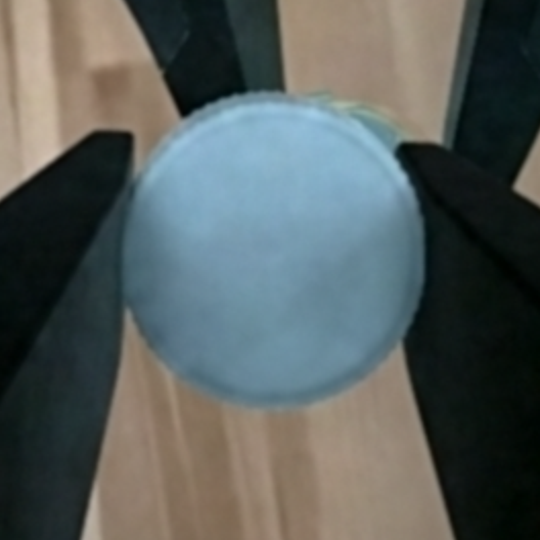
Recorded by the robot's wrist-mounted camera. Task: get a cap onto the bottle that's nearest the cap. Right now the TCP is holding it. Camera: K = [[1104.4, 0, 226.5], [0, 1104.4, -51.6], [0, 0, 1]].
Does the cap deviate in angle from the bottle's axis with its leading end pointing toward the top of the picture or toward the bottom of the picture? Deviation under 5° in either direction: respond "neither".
up
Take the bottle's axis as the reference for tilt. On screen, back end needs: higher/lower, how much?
Higher, 8°
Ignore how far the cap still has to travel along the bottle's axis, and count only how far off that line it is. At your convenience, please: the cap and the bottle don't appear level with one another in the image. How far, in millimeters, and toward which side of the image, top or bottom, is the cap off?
Toward the bottom, 1.0 mm
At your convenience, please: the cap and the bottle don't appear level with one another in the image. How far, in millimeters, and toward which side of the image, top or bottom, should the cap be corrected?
Toward the top, 1.0 mm
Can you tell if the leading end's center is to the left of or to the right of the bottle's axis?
left
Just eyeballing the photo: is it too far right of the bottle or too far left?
It's too far left.
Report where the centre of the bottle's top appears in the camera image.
(330, 212)
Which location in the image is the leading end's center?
(268, 236)
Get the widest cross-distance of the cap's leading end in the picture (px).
294 px
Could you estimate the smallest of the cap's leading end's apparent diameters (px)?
289 px
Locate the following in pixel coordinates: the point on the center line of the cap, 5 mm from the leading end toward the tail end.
(272, 251)
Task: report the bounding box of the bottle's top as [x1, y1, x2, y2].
[222, 100, 444, 327]
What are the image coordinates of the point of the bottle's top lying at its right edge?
(446, 214)
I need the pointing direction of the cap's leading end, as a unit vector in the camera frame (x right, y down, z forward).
[-0.03, 0.01, 1.00]
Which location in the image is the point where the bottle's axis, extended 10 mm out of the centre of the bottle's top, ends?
(321, 222)
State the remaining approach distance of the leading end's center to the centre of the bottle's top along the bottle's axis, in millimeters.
Unclear when looking along the axis: probably 11 to 23 mm. A side view would settle it.
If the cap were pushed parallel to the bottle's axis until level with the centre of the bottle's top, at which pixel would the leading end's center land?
(288, 222)
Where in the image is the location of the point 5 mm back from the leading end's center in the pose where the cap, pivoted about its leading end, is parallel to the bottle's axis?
(260, 243)
